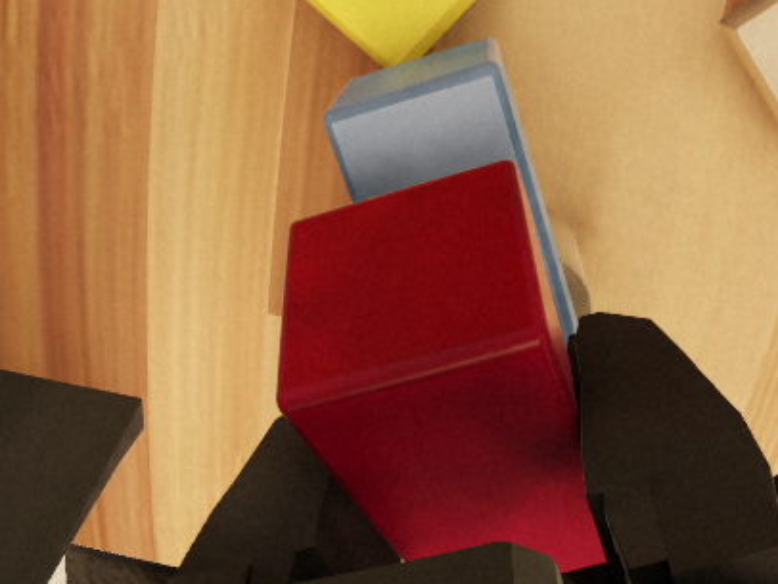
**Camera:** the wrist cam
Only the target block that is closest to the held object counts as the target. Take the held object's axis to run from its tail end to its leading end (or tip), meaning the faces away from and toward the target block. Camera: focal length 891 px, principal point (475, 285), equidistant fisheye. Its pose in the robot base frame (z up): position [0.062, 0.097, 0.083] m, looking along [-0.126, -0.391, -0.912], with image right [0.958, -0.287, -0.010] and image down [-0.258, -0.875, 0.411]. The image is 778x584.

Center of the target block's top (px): (466, 270)
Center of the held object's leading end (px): (466, 335)
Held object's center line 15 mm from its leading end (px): (476, 420)
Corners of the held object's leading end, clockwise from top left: (286, 217), (511, 151), (599, 421), (435, 461)
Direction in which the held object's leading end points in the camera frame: [-0.10, -0.72, 0.69]
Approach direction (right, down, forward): [0.01, -0.41, 0.91]
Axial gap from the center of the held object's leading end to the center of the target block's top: 12.4 mm
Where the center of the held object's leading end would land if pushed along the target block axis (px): (467, 299)
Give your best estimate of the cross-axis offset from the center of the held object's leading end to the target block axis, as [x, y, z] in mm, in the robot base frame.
[1.2, 4.8, 0.0]
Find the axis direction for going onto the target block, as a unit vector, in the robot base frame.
[0.00, 0.00, -1.00]
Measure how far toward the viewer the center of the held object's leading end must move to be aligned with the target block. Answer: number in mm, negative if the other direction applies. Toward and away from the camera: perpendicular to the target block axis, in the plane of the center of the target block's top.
+5.0
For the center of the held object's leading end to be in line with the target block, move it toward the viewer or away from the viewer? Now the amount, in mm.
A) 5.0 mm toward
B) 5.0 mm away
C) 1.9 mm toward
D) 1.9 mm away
A
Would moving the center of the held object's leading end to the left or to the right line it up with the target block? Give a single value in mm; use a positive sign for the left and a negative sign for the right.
+0.5
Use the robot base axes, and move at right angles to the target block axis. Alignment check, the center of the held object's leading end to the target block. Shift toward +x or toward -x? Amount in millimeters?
1.2 mm +x
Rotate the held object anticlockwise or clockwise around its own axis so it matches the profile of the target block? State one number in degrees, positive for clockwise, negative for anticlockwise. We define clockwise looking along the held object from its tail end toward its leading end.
0
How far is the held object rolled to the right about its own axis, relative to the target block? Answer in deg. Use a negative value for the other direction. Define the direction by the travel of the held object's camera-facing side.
0
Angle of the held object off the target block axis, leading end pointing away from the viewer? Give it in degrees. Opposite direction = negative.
-22
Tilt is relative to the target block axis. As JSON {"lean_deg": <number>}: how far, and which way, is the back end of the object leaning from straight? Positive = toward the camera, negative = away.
{"lean_deg": -22}
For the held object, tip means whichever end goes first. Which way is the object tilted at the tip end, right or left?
Left
